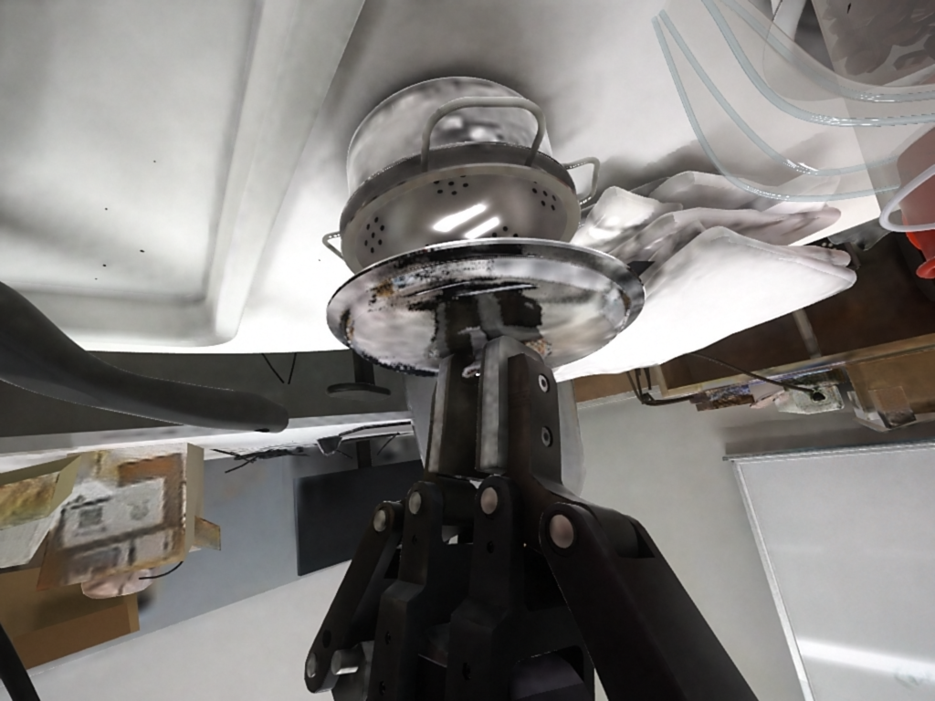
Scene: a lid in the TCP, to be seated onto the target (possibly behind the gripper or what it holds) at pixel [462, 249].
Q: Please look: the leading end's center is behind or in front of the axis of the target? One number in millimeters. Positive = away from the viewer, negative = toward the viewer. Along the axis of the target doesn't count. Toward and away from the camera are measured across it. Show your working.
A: Leading end at (483, 326), target at (462, 249)
Gap along the axis ≈ 44.9 mm
Pushed straight on, it lands at (462, 207)
Its miss has a component of 41.0 px toward the viewer
Scale that way ≈ 1.38 px/mm
Offset = 41.0 / 1.38 = 29.7 mm
So: -29.7
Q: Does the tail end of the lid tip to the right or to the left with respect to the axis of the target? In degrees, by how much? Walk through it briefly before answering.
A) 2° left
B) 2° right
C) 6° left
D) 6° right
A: Leading end at (483, 326)
10 mm back along its center line: (485, 355)
If it were straight, that would be at (489, 355)
The difference has a component of 3.3 px to the left
At about 3.13 px/mm, that's 3.3 / 3.13 = 1.1 mm
Its tail end leans asin(1.1 / 10) = 6° that way, so its leading end points to the right
So: C
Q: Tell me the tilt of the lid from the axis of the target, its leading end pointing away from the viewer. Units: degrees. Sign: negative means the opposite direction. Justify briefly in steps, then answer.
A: Leading end at (483, 326)
10 mm back along its center line: (485, 355)
If it were straight, that would be at (489, 355)
The difference has a component of 0.6 px toward the viewer
At about 0.68 px/mm, that's 0.6 / 0.68 = 0.9 mm
Its tail end leans asin(0.9 / 10) = 5° that way, so its leading end points away from the viewer
So: 5
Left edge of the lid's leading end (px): (339, 338)
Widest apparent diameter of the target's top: 244 px
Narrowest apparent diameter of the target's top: 126 px
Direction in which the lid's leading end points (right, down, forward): [-0.05, -0.95, 0.32]
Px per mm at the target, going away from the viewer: 1.1
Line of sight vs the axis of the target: 61°
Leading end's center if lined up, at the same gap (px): (480, 349)
